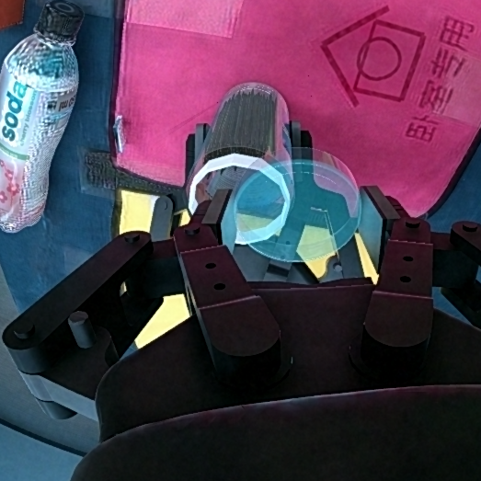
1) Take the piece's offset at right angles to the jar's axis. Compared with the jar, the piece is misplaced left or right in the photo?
Right
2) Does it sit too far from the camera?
No.
